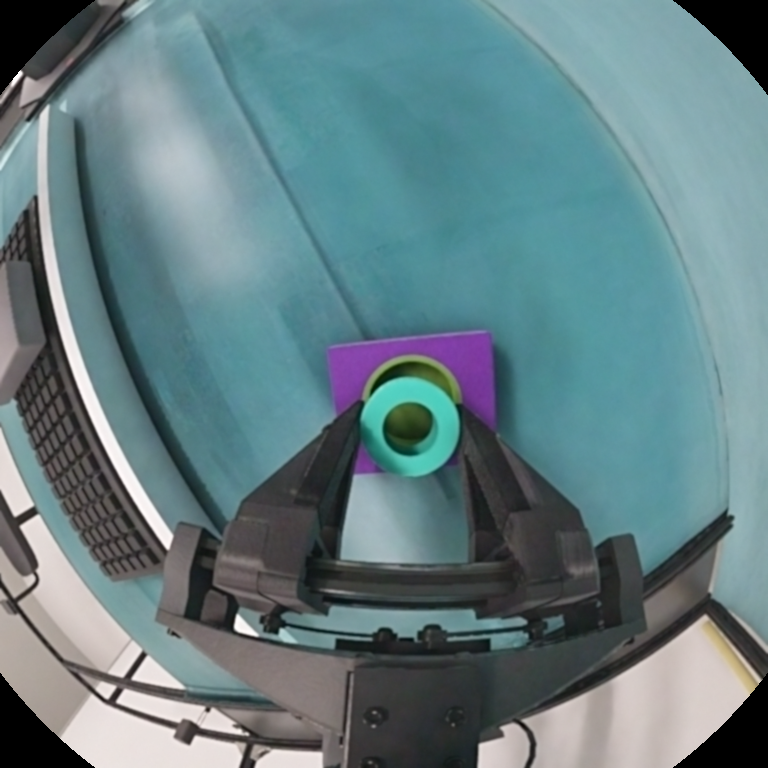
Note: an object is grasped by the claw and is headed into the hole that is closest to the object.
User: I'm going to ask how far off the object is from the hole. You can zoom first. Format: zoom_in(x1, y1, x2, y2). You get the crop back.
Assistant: zoom_in(320, 310, 510, 500)
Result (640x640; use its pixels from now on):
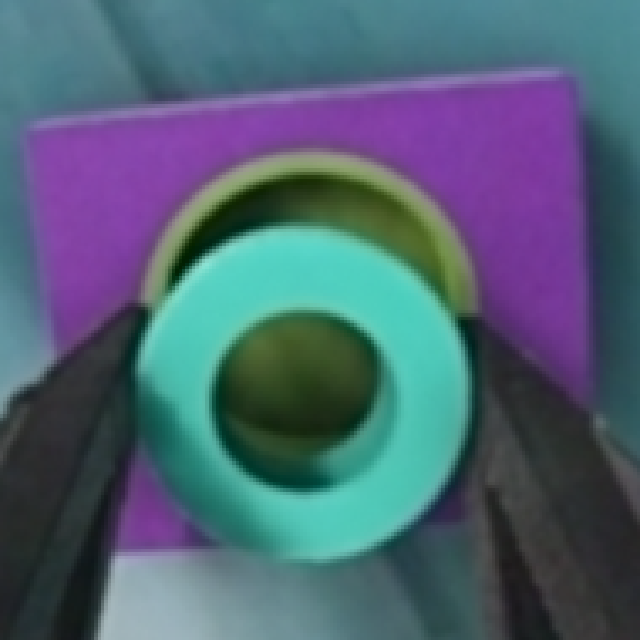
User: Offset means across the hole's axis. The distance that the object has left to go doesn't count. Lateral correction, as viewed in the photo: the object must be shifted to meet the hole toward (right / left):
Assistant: Right
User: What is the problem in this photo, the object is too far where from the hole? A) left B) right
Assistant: A
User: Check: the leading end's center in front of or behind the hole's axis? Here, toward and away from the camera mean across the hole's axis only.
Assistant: Behind
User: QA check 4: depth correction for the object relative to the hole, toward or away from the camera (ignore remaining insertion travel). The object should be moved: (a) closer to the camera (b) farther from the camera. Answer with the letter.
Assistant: a
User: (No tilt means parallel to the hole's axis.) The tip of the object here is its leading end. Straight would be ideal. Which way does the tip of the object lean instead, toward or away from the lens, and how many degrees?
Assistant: Away from the lens, 7°
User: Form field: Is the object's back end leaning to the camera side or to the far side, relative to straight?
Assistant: The back end leans 7° to the camera side.
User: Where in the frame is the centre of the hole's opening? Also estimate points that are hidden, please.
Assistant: (310, 321)
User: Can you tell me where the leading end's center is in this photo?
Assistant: (298, 376)
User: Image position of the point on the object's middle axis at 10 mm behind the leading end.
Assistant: (300, 389)
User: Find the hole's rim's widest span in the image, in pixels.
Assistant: 300
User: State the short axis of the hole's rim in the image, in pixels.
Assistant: 290
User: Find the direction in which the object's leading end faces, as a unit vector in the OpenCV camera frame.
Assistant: [0.04, -0.06, 1.00]
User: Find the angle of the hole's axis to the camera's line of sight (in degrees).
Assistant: 14
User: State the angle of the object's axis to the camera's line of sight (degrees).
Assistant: 10
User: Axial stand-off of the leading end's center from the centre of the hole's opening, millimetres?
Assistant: Hard to tell when looking along the axis: probably 0 to 11 mm. A look from the side would help.
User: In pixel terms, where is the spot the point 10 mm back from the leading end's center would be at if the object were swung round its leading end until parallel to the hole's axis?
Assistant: (300, 398)
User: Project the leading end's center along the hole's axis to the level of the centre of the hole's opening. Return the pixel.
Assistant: (296, 365)
